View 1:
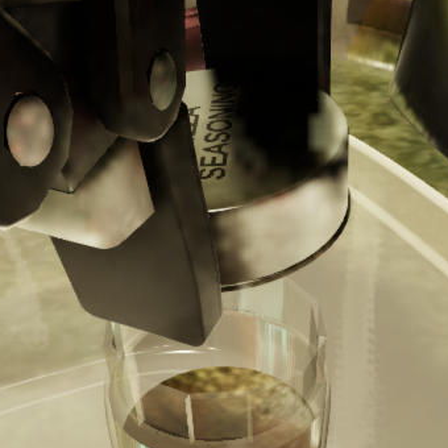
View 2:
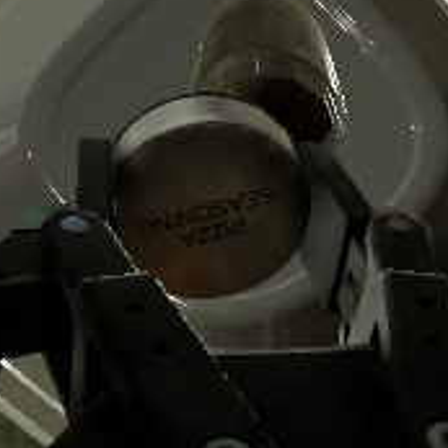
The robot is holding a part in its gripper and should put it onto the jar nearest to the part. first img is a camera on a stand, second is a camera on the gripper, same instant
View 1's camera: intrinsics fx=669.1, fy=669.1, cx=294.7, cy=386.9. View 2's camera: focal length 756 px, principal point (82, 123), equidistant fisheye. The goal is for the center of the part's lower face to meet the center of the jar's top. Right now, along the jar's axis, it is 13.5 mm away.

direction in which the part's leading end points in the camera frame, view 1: [0.06, 0.64, 0.77]
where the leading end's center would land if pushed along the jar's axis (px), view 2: (206, 158)
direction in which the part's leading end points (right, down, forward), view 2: [0.06, -0.42, 0.91]

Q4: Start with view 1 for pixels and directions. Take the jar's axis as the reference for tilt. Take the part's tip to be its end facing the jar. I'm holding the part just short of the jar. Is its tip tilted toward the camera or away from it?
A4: Away from the camera.
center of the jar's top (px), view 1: (216, 321)
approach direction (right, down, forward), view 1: [-0.04, 0.73, 0.68]
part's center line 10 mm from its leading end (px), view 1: (211, 156)
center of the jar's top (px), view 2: (264, 145)
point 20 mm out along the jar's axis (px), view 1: (211, 215)

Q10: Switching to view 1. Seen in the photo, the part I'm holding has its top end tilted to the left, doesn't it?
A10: Yes

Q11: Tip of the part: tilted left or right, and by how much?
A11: Right by 7°
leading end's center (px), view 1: (220, 208)
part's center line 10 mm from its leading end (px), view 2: (206, 207)
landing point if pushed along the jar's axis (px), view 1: (223, 275)
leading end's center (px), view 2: (202, 183)

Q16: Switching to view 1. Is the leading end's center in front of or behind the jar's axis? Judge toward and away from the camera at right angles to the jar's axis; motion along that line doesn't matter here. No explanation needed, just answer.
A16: behind

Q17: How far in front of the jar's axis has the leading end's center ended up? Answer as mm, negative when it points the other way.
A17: -14.2
